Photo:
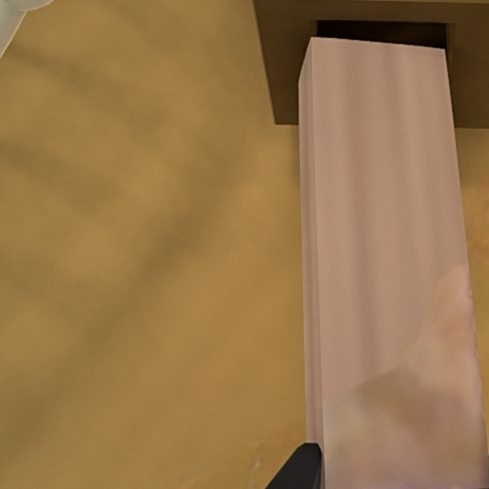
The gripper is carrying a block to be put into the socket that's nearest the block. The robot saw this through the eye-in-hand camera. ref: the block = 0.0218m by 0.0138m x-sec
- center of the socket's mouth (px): x=382, y=51
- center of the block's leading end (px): x=369, y=65
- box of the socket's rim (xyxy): [307, 19, 457, 81]
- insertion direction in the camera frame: [0.00, -0.88, 0.47]
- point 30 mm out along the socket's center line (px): x=380, y=215
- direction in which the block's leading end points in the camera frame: [-0.07, -0.92, 0.40]
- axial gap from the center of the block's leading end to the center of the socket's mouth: 3 mm
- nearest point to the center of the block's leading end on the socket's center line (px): x=381, y=65
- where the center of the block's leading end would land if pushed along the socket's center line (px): x=370, y=51
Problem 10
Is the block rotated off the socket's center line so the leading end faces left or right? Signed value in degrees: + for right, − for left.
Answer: -4
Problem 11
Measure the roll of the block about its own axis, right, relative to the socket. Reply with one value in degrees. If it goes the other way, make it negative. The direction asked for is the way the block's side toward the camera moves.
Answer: 13
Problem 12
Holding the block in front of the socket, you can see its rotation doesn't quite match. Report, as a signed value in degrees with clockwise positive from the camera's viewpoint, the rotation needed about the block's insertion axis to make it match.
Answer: -13 degrees
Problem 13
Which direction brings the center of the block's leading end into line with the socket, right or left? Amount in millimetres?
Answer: right, 2 mm
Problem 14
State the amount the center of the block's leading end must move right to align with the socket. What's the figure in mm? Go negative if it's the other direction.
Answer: 2
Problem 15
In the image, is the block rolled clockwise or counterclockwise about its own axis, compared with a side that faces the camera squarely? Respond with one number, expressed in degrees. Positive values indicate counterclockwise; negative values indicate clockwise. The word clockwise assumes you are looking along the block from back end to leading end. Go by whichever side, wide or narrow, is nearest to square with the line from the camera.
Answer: -15
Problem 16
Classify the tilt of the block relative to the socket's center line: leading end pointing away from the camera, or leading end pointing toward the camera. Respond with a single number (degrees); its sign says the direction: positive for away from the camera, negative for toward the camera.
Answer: -4
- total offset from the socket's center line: 2 mm
